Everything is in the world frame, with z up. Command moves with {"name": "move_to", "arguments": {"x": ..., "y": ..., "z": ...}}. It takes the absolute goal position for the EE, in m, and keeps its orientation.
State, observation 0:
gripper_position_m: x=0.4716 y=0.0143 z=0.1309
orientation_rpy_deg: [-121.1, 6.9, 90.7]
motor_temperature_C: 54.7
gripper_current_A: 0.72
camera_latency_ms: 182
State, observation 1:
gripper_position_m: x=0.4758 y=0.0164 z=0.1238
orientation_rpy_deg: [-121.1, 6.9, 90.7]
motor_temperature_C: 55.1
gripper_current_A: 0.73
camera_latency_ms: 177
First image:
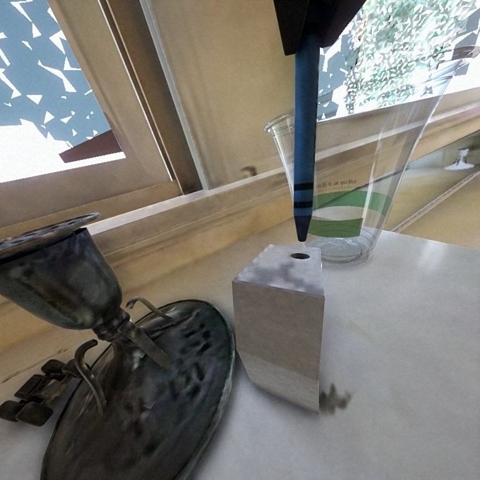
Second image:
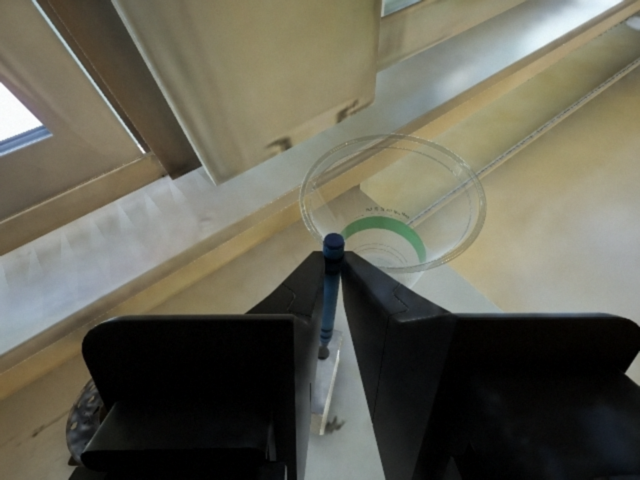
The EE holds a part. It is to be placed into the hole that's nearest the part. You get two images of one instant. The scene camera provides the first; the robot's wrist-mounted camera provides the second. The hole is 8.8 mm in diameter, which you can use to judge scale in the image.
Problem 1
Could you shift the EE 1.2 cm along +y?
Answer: {"name": "move_to", "arguments": {"x": 0.4758, "y": 0.0284, "z": 0.1238}}
